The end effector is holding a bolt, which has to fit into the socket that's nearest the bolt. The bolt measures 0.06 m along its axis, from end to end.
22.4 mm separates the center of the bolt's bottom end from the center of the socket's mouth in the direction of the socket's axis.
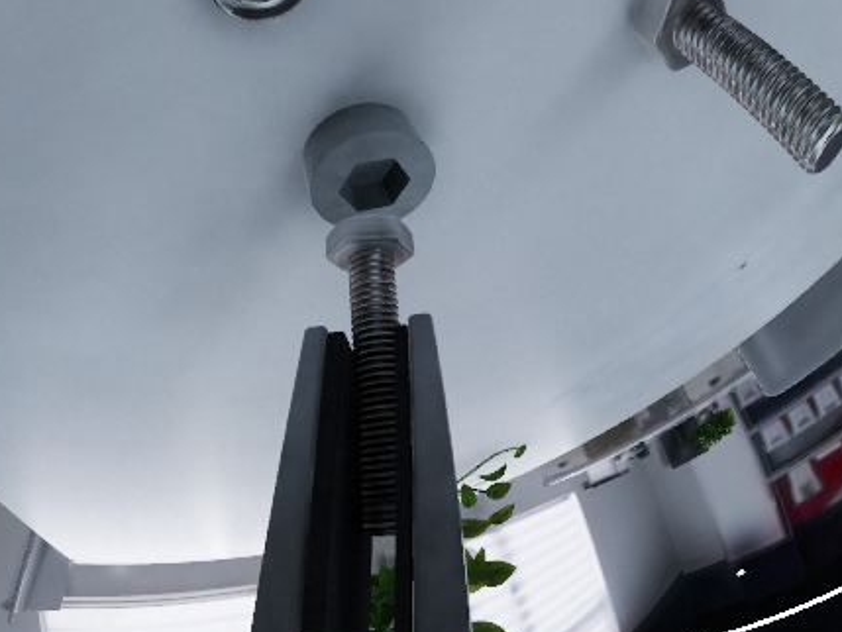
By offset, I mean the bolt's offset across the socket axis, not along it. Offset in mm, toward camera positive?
9.5 mm

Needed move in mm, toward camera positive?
-9.5 mm

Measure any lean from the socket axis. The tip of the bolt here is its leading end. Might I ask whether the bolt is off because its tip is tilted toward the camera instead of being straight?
Yes

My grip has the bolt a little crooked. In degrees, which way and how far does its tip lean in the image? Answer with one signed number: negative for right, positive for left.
-13°

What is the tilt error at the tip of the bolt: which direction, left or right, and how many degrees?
Right, 13°

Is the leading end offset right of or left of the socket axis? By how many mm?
5.3 mm left
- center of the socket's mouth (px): (375, 185)
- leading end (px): (369, 233)
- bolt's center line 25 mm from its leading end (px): (377, 348)
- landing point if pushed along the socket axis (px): (345, 167)
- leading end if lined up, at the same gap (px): (400, 250)
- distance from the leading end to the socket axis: 10.9 mm
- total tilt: 16°
